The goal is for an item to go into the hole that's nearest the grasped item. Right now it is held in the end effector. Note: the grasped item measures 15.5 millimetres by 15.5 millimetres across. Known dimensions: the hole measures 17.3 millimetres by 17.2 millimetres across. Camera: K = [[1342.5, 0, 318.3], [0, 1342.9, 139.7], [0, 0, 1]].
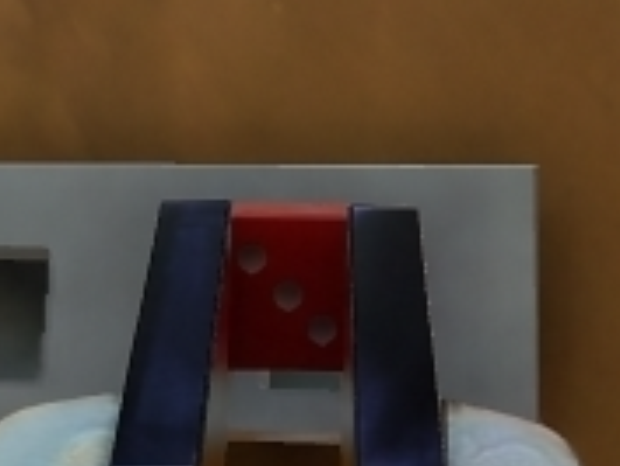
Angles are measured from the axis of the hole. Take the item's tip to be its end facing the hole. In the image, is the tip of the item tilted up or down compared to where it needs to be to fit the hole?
up
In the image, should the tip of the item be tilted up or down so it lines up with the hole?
down
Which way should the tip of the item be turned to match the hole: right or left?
Right
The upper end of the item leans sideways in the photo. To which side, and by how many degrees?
Right, 6°
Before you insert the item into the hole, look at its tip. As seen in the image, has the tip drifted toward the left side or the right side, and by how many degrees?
The left side, 6 degrees
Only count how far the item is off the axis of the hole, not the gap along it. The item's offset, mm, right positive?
-1.9 mm
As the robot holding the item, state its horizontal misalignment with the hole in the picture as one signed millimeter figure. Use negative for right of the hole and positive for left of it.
+1.9 mm
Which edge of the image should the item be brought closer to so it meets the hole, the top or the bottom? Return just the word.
bottom
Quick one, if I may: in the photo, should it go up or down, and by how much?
Down, 2.1 mm
